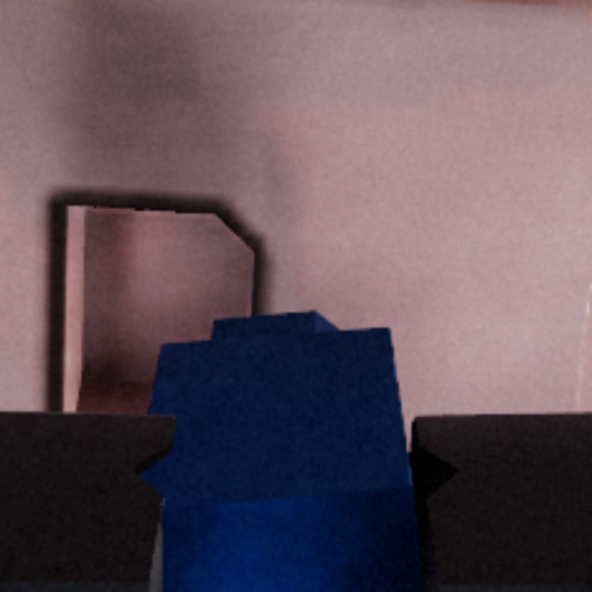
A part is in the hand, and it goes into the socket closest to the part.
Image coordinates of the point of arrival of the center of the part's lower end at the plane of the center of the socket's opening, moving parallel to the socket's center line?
x=297, y=358

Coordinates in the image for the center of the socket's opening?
x=155, y=357

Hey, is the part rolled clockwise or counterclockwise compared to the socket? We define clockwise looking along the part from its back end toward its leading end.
counterclockwise

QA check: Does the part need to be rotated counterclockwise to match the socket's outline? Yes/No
No

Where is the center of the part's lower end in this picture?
x=295, y=454

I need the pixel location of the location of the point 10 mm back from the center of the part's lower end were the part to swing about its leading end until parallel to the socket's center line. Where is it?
x=294, y=578

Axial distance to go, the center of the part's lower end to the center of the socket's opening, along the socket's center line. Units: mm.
9.3 mm

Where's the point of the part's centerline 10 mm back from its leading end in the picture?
x=294, y=547

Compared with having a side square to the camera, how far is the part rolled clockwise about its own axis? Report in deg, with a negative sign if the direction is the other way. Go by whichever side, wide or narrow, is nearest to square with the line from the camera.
-5.7

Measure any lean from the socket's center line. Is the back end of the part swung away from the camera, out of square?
No

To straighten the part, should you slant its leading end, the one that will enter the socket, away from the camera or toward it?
toward
